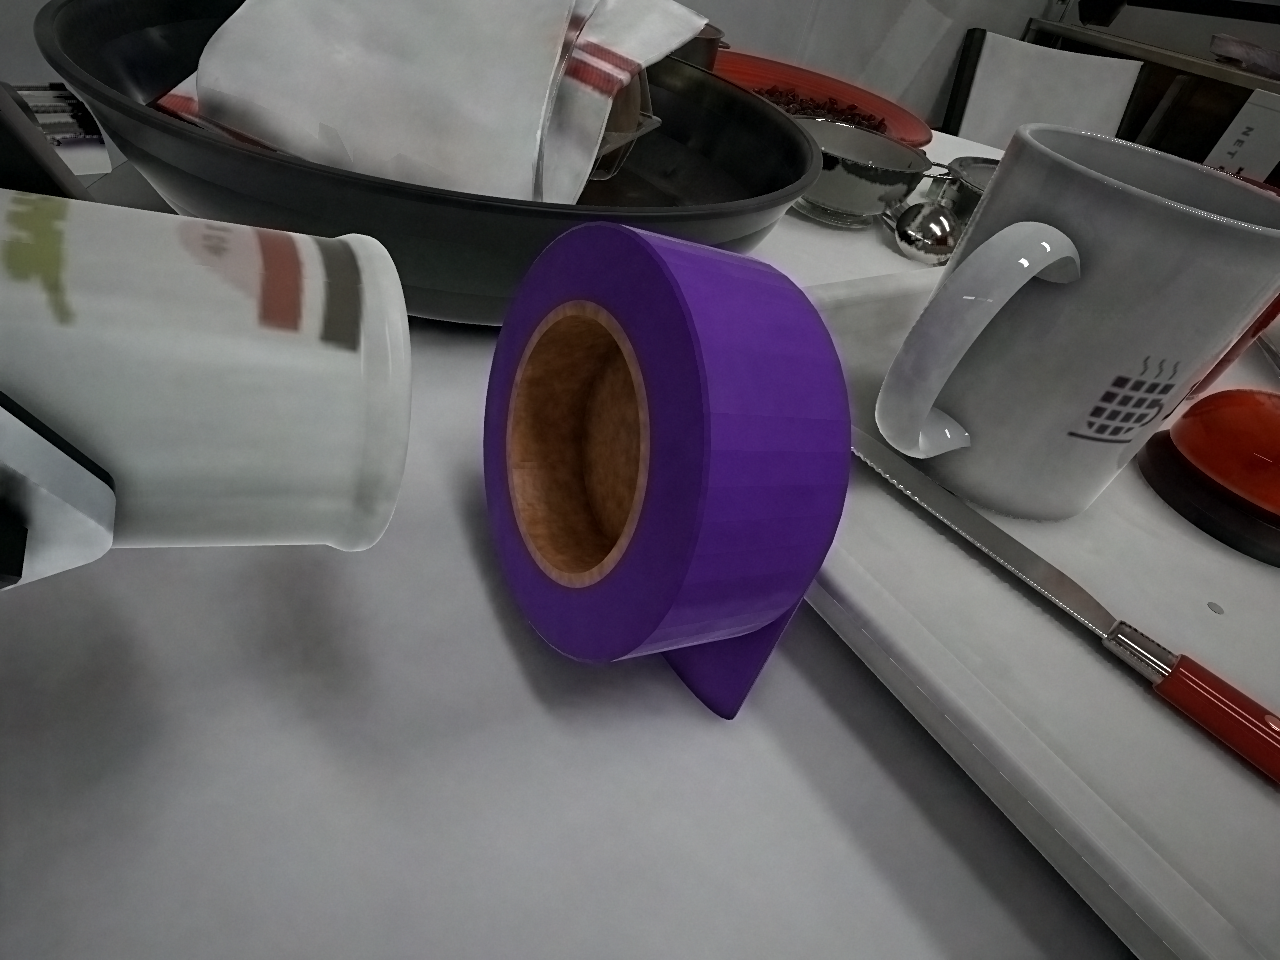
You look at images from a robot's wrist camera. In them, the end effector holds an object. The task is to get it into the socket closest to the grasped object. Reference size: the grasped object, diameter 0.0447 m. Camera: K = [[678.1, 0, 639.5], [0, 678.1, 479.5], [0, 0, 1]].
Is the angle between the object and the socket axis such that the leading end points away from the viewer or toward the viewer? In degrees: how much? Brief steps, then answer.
If it were straight, the object would be seen about 77° from end-on
It's seen about 76° from end-on
Its back end leans 77 - 76 = 1° toward the viewer, so its leading end points away from the viewer
So: away, 1°
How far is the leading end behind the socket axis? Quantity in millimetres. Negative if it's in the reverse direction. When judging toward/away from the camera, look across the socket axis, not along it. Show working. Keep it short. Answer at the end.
Leading end at (364, 396), socket at (565, 445)
Gap along the axis ≈ 38.0 mm
Pushed straight in, it lands at (587, 409)
Its miss has a component of 20.9 px toward the viewer
Scale that way ≈ 2.75 px/mm
Offset = 20.9 / 2.75 = 7.6 mm
So: -7.6
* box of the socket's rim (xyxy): [511, 314, 640, 573]
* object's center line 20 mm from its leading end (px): (202, 386)
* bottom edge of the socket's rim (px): (562, 571)
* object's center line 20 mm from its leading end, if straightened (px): (201, 387)
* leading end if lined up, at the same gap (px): (352, 440)
